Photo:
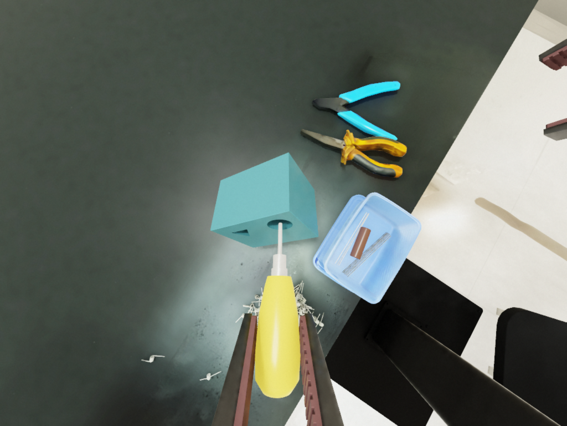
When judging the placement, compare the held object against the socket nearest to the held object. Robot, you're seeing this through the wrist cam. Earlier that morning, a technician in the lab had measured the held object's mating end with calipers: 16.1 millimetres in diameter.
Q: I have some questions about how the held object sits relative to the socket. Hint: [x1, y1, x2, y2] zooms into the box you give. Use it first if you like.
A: [200, 140, 350, 290]
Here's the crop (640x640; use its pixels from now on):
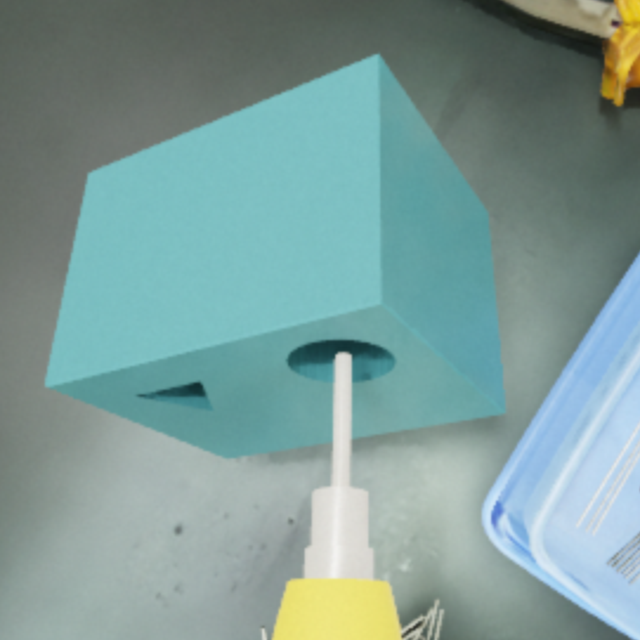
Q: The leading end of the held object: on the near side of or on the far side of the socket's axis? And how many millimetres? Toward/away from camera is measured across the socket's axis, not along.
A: 7.9 mm to the near side
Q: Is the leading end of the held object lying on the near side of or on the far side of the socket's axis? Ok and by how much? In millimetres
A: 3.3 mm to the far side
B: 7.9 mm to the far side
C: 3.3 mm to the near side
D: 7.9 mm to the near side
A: D
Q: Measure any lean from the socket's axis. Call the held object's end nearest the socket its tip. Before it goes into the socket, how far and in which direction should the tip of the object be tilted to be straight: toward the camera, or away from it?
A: 3° away from the camera
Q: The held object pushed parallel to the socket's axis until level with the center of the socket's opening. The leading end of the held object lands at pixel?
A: (343, 345)
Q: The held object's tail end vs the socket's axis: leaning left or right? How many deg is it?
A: 0 degrees
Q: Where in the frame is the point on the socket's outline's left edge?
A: (286, 361)
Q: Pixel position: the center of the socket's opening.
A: (341, 362)
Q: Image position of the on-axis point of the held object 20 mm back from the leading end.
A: (341, 468)
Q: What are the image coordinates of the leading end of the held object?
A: (343, 356)
